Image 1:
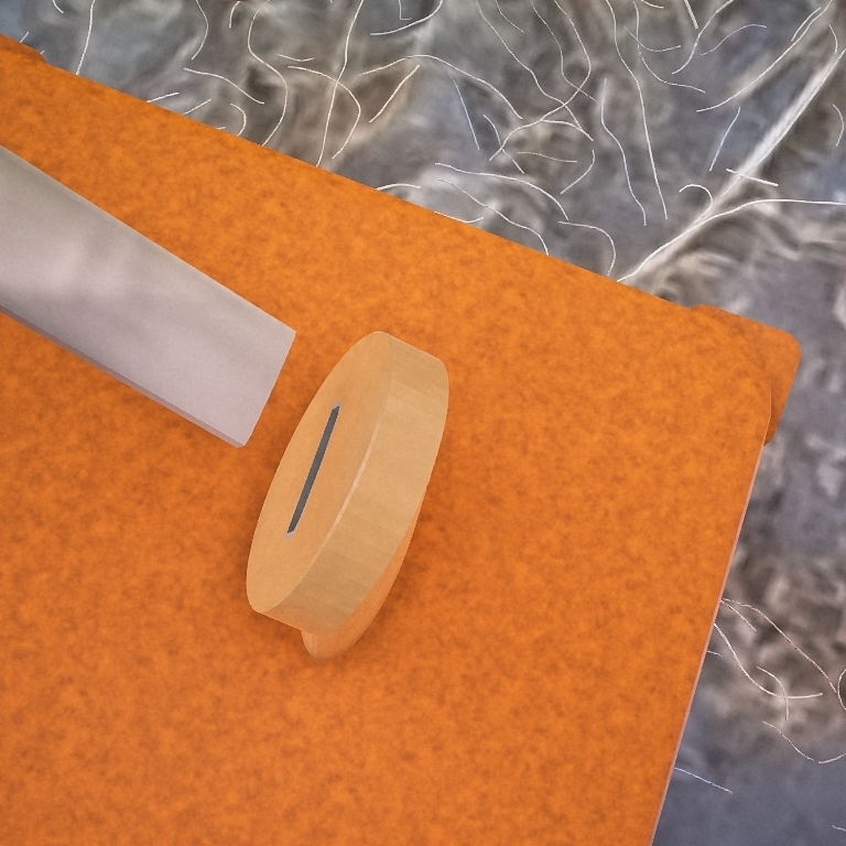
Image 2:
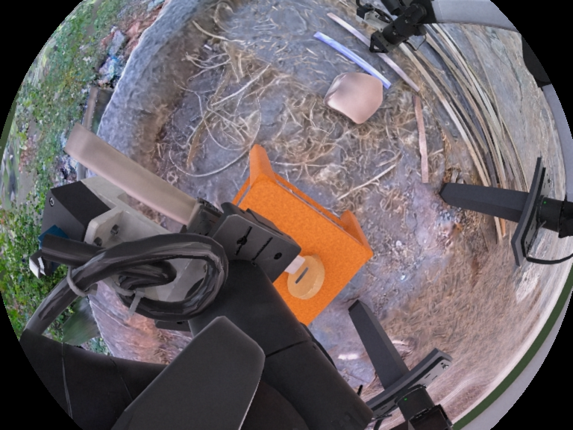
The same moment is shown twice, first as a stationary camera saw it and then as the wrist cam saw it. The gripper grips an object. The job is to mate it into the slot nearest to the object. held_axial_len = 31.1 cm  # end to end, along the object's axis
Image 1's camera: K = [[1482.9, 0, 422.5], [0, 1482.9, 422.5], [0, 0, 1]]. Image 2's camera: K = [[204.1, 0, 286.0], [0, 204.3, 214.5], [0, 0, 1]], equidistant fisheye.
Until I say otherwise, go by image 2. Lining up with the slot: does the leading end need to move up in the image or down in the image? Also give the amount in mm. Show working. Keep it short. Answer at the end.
Leading end at (298, 266), slot at (301, 275)
Gap along the axis ≈ 15.5 mm
Pushed straight in, it lands at (306, 269)
Its miss has a component of 7.4 px up in the image
Scale that way ≈ 0.68 px/mm
Offset = 7.4 / 0.68 = 10.9 mm
Answer: down, 10.9 mm

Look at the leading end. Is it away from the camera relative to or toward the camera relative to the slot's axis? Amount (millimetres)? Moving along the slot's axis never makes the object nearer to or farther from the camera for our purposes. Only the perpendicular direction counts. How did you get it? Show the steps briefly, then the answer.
Image 2: leading end at (298, 266), slot at (301, 275)
Image 1: leading end at (269, 388), slot at (314, 468)
Let g be the gap along the axis, d the offset away from image 2's camera, and s the offset downward in image 2
s ≈ -10.8 mm
In image 2 it looks 8.9 mm out along the axis: 0.78 g + 0.63 d + 0.01 s = 8.9
In image 1 it looks -11.3 mm across the axis (down is positive): 0.63 d + 0.77 s = -11.3
Solving: g = 15.4 mm, d = -4.7 mm
Answer: toward, 4.7 mm

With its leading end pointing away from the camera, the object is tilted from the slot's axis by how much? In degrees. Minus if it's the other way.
9

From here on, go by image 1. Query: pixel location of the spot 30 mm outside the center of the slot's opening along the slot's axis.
(186, 409)

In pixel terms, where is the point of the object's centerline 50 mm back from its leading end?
(64, 262)

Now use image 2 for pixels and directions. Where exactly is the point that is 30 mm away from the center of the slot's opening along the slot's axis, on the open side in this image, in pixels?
(286, 269)

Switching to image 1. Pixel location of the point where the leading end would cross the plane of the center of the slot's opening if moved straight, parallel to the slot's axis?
(333, 418)
